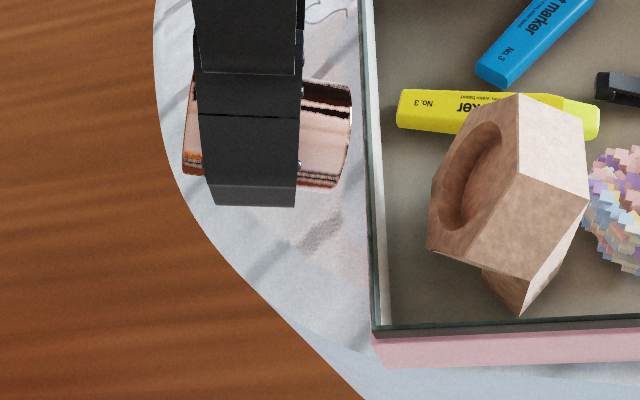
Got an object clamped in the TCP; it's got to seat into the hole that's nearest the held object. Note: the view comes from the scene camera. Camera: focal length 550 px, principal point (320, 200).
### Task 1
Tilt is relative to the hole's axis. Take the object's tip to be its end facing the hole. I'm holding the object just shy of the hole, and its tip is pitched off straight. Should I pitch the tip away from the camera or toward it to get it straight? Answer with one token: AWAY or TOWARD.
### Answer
TOWARD
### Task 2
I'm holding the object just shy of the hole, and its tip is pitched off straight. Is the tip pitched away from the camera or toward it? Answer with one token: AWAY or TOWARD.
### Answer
AWAY
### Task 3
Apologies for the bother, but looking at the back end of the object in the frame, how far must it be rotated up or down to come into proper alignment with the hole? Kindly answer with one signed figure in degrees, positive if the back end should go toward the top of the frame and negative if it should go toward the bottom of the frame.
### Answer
+11°
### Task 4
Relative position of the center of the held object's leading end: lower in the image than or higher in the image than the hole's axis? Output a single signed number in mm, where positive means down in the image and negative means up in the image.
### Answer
4.8
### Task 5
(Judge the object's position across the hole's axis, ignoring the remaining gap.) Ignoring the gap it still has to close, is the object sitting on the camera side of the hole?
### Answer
No
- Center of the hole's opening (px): (467, 176)
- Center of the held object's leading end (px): (337, 139)
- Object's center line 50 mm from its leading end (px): (208, 119)
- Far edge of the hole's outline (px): (447, 168)
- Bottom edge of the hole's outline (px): (445, 229)
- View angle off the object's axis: 78°
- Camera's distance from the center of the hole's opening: 22.5 cm
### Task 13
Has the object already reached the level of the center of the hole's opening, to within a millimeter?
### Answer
No
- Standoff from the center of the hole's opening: 52.7 mm
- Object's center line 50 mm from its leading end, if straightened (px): (214, 93)
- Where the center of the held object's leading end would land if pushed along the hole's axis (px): (456, 184)
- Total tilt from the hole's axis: 12°
